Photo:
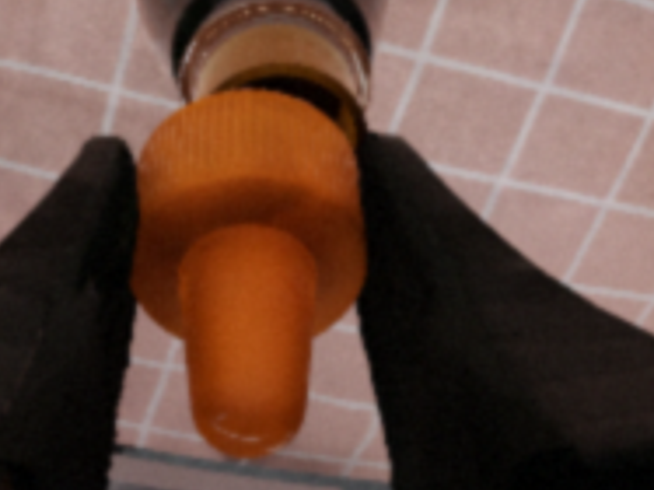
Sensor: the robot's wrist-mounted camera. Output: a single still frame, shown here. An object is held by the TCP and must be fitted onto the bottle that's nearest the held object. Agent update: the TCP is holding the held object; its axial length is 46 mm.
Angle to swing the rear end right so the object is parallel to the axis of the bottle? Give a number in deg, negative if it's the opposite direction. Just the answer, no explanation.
0
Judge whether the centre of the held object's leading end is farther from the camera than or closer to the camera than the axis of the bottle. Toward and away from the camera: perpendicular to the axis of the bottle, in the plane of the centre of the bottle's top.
farther
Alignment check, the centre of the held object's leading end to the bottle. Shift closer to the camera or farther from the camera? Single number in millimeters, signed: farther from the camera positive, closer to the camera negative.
-4.4
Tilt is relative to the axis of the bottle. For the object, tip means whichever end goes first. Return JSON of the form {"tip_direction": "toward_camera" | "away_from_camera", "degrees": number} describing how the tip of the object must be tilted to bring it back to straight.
{"tip_direction": "away_from_camera", "degrees": 3}
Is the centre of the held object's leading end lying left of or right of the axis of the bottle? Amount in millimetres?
left, 4.9 mm
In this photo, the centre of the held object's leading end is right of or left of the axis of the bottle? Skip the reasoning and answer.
left
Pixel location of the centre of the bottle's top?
(279, 144)
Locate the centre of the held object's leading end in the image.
(246, 184)
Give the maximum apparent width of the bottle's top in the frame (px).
179 px
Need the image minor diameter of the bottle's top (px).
153 px
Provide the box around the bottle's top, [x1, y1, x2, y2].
[190, 62, 369, 217]
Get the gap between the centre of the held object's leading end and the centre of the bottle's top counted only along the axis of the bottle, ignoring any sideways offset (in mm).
3.3 mm
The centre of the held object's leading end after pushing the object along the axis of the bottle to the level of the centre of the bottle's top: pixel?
(246, 172)
